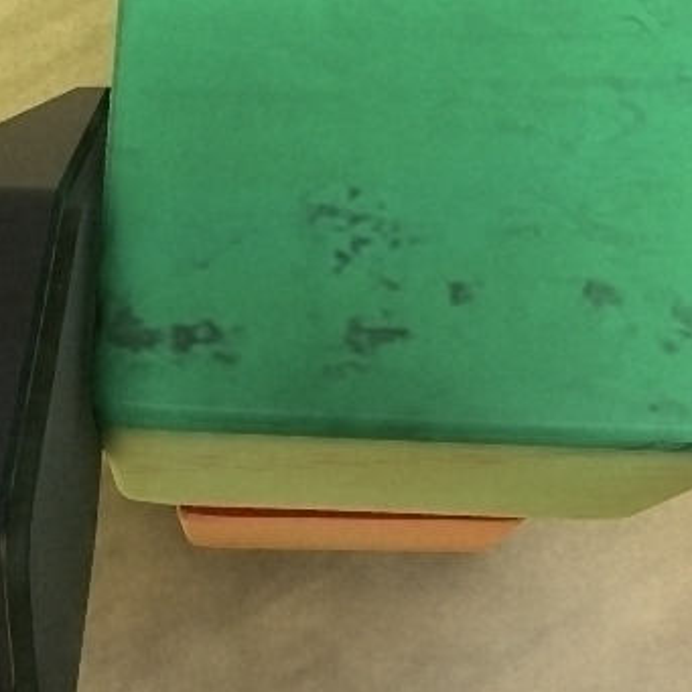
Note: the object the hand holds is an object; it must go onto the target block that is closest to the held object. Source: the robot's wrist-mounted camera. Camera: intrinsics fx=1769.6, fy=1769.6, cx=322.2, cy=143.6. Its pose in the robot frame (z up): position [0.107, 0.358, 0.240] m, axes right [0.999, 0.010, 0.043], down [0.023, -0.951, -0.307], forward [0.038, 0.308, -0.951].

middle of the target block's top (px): [357, 339]
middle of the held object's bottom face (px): [382, 263]
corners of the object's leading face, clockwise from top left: [149, 21], [621, 45], [632, 524], [117, 504]
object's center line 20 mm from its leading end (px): [409, 195]
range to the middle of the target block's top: 20.3 cm
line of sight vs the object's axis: 15 degrees
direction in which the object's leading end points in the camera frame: [-0.06, 0.30, 0.95]
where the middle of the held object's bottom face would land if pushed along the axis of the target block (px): [342, 390]
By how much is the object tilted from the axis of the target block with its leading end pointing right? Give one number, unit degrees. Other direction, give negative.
-1
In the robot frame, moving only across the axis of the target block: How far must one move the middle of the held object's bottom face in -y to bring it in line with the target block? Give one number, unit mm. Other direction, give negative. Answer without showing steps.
-5.9
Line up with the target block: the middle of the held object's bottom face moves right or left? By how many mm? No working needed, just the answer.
1.7 mm right
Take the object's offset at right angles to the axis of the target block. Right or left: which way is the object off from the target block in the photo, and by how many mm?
Left, 1.7 mm
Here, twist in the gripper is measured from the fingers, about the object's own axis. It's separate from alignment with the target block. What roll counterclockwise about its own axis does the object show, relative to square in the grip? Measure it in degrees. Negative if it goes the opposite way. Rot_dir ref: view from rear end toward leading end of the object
-1
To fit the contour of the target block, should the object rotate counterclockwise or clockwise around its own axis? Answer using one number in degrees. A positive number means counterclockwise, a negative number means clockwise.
1
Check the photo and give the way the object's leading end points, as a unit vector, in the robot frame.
[-0.02, 0.00, -1.00]
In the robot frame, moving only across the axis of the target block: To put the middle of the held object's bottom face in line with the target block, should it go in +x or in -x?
+x
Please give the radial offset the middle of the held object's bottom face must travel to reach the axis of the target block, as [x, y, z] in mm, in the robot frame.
[1.6, 5.9, 0.0]
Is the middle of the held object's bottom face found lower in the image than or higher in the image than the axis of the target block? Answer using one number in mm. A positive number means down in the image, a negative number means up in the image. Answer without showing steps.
5.9
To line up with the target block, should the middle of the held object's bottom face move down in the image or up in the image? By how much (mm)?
5.9 mm up
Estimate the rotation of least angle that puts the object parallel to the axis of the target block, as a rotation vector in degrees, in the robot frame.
[0, -1, 0]
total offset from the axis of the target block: 6.1 mm
